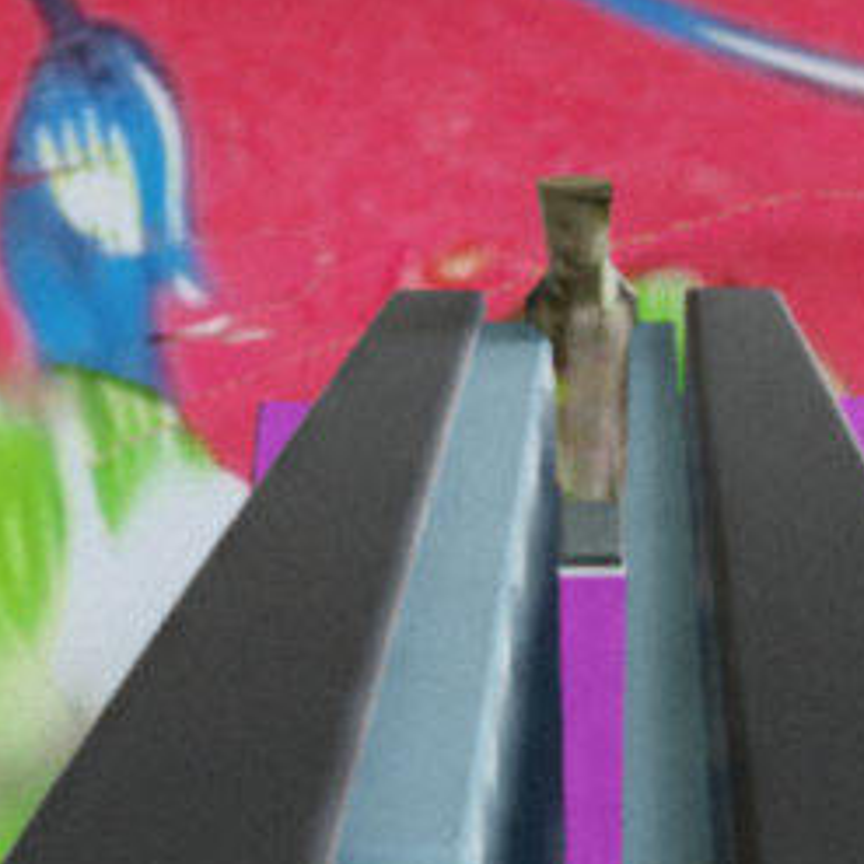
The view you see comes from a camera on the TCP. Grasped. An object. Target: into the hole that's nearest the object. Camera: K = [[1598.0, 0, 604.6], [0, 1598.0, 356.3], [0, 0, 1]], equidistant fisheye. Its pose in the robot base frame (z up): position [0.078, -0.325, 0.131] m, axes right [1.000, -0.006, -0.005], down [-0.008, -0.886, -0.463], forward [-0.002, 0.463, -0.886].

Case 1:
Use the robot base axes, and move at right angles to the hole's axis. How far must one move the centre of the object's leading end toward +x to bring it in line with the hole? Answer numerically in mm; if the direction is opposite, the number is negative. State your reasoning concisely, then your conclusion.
Move to the right ≈ -0.2 mm, along [1.00, 0.03, 0.00]
Move further from the camera ≈ 4.2 mm, along [-0.03, 1.00, 0.00]
x: -0.2 × 1.0 + 4.2 × -0.03 = -0.3 mm
So: -0.3

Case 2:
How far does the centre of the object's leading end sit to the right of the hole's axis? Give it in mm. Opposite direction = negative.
0.2

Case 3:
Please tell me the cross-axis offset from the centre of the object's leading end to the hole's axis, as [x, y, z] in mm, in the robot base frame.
[-0.3, 4.2, 0.0]

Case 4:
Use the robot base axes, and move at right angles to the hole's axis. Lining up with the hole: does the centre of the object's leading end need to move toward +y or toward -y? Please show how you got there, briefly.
Move to the right ≈ -0.2 mm, along [1.00, 0.03, 0.00]
Move further from the camera ≈ 4.2 mm, along [-0.03, 1.00, 0.00]
y: -0.2 × 0.03 + 4.2 × 1.0 = 4.2 mm
So: +y

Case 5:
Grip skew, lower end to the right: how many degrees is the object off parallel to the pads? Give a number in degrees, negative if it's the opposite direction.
0

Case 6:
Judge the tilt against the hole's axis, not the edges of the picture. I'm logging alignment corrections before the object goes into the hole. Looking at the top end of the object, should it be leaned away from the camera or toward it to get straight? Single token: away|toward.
toward

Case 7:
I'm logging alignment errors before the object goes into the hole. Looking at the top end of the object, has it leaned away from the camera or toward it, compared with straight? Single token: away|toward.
away

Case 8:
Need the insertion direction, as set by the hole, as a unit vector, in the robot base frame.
[0.00, 0.00, -1.00]

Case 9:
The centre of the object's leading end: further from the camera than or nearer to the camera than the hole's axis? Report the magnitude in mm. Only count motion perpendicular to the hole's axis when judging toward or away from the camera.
4.2 mm nearer

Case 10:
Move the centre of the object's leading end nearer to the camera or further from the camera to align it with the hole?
further

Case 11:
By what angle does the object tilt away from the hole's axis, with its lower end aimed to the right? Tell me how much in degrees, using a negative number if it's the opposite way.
1

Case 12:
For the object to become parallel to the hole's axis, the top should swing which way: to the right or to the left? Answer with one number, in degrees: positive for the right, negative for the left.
1
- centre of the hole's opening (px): (589, 518)
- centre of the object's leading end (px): (591, 469)
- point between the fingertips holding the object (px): (588, 604)
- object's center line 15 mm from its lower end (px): (582, 318)
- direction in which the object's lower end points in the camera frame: [0.02, 0.49, 0.87]

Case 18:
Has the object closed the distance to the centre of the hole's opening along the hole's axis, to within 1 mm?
no
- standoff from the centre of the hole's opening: 17.3 mm
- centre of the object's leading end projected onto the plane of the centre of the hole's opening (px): (595, 583)
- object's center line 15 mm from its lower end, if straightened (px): (587, 327)
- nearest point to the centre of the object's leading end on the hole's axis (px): (585, 395)
